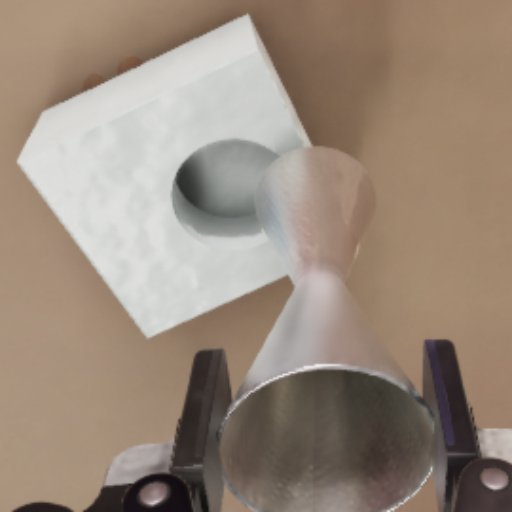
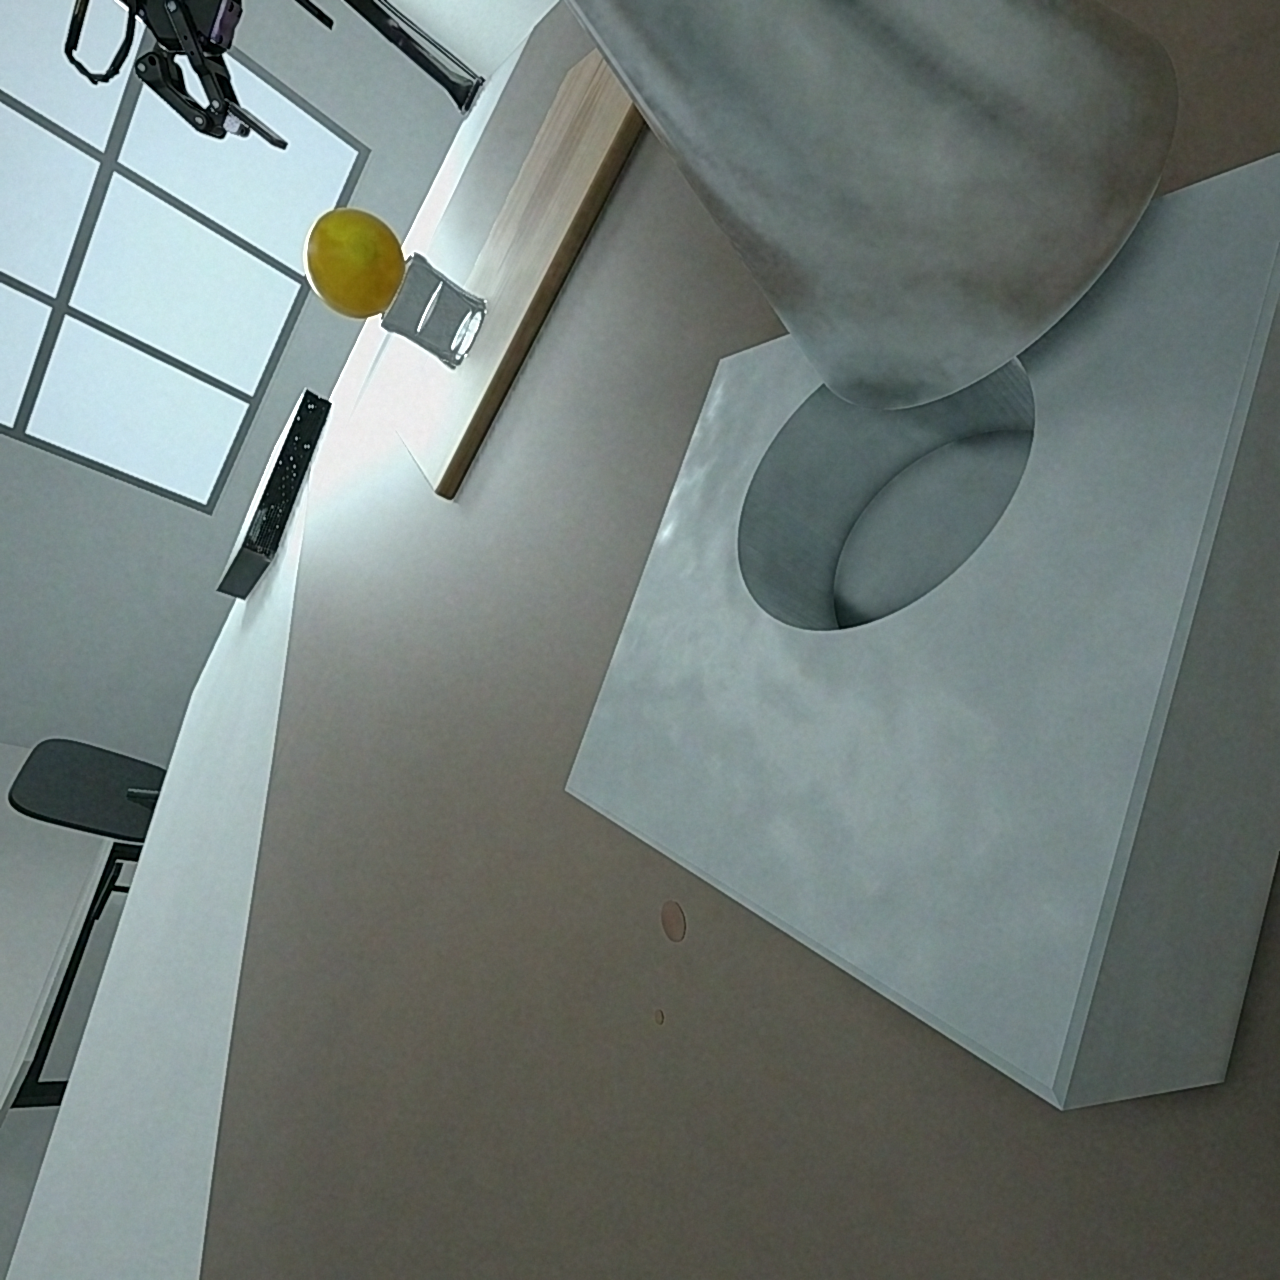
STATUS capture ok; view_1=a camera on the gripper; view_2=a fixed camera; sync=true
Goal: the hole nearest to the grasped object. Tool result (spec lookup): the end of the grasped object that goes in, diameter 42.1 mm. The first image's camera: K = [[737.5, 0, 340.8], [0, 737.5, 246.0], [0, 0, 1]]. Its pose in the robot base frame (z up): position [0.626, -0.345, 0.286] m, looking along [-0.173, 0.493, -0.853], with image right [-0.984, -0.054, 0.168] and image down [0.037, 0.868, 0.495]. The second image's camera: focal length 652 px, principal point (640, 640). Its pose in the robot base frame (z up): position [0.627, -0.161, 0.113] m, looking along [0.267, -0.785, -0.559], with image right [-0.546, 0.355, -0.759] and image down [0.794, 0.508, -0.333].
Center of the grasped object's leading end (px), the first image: (315, 202)
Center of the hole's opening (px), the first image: (234, 197)
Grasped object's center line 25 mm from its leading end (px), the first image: (317, 238)
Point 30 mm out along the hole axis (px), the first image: (238, 238)
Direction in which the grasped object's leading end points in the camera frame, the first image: [-0.05, -0.51, 0.86]
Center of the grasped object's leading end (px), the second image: (956, 235)
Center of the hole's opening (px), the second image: (858, 479)
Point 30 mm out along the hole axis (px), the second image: (701, 349)
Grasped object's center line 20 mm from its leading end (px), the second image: (846, 123)
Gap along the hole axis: 9 mm
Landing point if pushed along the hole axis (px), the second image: (991, 285)
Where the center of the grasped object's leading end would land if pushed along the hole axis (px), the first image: (312, 191)
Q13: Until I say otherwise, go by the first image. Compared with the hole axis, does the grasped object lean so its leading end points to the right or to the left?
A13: Right
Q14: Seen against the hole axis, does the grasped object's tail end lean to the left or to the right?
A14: Left
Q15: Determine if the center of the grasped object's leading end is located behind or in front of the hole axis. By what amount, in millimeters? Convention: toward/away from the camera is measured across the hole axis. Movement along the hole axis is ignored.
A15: 4 mm behind
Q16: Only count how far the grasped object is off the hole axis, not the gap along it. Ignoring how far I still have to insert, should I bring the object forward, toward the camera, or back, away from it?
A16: I should bring it forward.
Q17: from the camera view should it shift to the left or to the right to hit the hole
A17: to the left
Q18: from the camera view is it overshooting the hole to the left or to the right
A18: to the right
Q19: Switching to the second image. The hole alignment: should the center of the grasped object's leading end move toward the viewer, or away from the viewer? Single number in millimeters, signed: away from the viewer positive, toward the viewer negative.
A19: -10
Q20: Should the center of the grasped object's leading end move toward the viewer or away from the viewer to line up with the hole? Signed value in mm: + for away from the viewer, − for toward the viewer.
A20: -10
